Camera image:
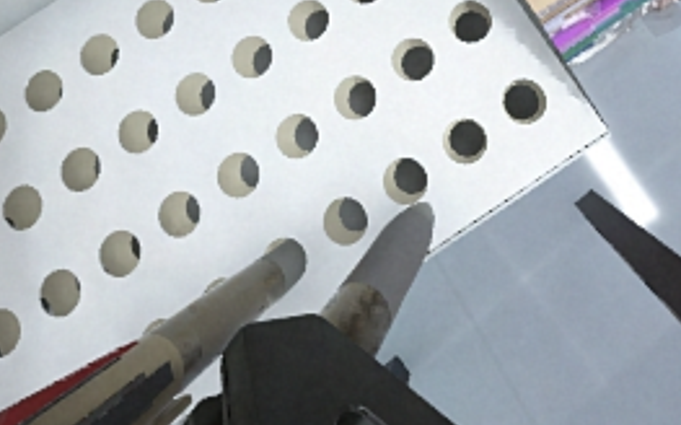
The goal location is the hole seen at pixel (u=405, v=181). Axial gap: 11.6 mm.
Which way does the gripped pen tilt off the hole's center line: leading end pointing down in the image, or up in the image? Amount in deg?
12.3° up
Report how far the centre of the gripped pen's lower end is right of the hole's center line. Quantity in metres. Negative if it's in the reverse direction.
+0.0067
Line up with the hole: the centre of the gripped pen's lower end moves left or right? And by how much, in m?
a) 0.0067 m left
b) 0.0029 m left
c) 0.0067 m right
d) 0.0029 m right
a
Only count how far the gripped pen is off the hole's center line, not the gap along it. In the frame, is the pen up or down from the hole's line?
It's down from the line in the frame.
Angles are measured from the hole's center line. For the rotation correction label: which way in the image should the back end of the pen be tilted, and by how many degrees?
Right, 8.0°
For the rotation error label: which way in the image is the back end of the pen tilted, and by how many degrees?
Left, 8.0°
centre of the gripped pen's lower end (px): (426, 206)
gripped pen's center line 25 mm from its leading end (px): (399, 250)
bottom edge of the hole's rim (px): (405, 205)
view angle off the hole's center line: 9.0°
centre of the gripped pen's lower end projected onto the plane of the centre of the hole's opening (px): (430, 200)
